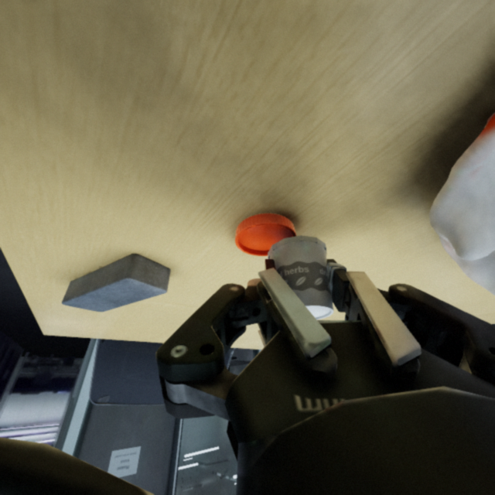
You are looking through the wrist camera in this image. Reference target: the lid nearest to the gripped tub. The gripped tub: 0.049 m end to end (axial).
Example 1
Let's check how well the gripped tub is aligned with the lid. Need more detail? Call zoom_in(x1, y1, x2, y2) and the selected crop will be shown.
zoom_in(220, 170, 410, 360)
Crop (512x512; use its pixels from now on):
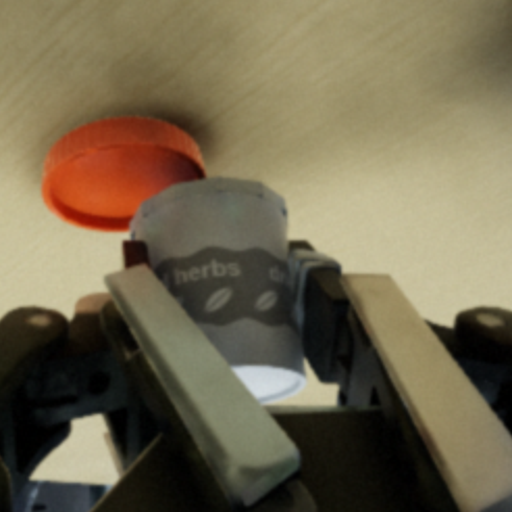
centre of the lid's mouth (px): (123, 192)
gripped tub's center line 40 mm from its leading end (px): (225, 353)
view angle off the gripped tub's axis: 59.3°
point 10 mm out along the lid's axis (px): (125, 220)
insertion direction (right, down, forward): [-0.02, -0.85, 0.52]
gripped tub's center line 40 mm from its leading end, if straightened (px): (227, 354)
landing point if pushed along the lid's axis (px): (200, 181)

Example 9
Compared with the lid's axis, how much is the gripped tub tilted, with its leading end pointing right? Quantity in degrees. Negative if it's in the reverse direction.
0.6
